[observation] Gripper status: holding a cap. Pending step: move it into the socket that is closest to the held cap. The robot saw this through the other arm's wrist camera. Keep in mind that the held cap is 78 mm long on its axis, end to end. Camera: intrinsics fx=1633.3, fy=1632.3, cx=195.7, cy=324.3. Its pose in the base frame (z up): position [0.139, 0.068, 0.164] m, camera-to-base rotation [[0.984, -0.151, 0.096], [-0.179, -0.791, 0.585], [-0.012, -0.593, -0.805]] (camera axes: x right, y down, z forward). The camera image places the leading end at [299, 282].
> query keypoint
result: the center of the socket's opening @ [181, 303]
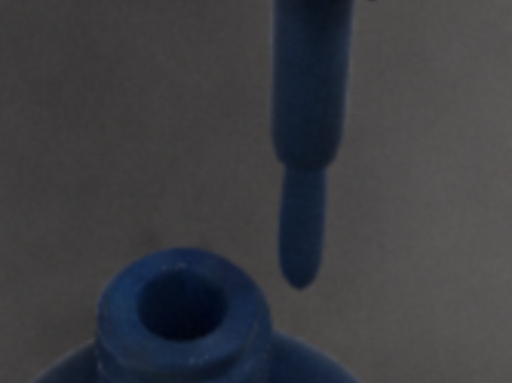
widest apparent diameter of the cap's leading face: 40 px
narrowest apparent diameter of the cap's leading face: 30 px
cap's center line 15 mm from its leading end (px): [307, 130]
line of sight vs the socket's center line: 37°
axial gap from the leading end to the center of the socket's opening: 1.7 mm
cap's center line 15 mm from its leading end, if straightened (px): [308, 134]
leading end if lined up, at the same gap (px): [181, 289]
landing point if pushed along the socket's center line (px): [298, 296]
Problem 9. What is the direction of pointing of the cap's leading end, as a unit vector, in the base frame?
[0.00, -0.02, -1.00]
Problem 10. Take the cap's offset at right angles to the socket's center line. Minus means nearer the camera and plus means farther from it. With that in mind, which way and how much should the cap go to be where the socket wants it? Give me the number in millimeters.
-0.8 mm
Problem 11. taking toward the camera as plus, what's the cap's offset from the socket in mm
-0.8 mm
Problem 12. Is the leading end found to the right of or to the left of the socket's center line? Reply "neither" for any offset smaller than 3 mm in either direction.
right
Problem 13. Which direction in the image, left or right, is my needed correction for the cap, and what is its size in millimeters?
Left, 8.2 mm
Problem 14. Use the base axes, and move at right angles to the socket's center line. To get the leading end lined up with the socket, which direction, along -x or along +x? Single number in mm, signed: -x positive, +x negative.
8.2
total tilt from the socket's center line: 1°
